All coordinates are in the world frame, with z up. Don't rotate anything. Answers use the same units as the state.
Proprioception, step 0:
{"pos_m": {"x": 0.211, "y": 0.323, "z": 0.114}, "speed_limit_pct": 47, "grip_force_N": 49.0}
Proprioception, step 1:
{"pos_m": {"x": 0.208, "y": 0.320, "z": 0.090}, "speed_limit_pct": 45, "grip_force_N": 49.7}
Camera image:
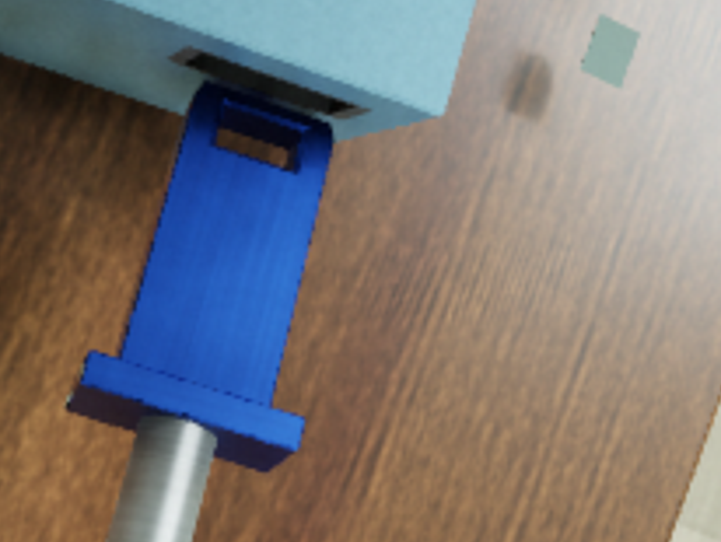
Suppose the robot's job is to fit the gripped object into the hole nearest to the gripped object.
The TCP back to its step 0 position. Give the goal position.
{"x": 0.211, "y": 0.323, "z": 0.114}

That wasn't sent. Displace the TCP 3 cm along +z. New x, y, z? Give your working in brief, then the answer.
Now at {"x": 0.208, "y": 0.320, "z": 0.090}
Move by {"x": 0.000, "y": 0.000, "z": 0.030}
x: 0.208 + 0.000 = 0.208
y: 0.320 + 0.000 = 0.320
z: 0.090 + 0.030 = 0.120
Final answer: {"x": 0.208, "y": 0.320, "z": 0.120}
